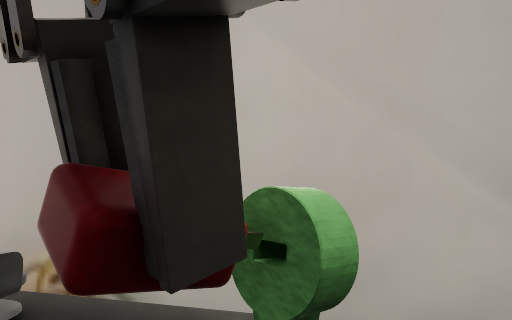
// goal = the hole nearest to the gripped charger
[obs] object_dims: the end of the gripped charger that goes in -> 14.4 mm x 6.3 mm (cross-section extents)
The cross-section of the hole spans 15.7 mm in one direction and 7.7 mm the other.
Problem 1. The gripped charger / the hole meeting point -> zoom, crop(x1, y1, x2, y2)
crop(100, 100, 320, 320)
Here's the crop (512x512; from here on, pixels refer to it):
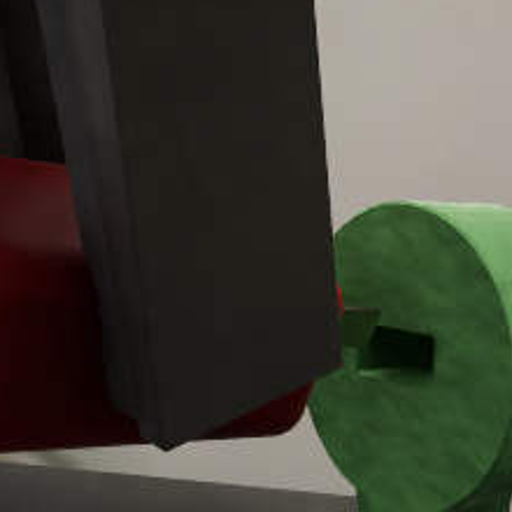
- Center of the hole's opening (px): [394, 355]
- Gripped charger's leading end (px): [348, 305]
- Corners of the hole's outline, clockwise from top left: [358, 321], [435, 335], [433, 392], [356, 373]
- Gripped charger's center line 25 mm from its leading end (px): [207, 301]
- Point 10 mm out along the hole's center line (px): [342, 361]
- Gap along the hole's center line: 2 mm
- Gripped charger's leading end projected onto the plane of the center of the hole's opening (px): [357, 304]
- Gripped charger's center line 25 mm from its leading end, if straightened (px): [207, 314]
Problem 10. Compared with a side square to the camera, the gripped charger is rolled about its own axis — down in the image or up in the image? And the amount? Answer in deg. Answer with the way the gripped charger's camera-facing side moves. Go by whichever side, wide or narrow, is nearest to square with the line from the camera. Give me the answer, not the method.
28° down
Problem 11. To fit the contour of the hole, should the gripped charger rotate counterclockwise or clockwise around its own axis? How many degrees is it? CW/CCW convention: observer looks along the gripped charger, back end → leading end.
23° counterclockwise
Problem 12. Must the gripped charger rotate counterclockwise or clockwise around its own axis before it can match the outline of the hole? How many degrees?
23° counterclockwise
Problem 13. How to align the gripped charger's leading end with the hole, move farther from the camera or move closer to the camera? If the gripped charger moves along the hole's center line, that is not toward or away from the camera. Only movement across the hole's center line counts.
Closer
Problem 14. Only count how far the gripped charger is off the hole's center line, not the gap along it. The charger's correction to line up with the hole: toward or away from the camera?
Toward
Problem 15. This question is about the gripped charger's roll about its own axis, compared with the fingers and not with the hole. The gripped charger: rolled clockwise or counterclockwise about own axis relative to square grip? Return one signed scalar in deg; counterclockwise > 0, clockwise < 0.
-17
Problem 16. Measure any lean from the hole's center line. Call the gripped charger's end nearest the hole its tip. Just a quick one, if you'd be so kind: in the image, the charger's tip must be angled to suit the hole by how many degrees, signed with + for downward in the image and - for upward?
-4°
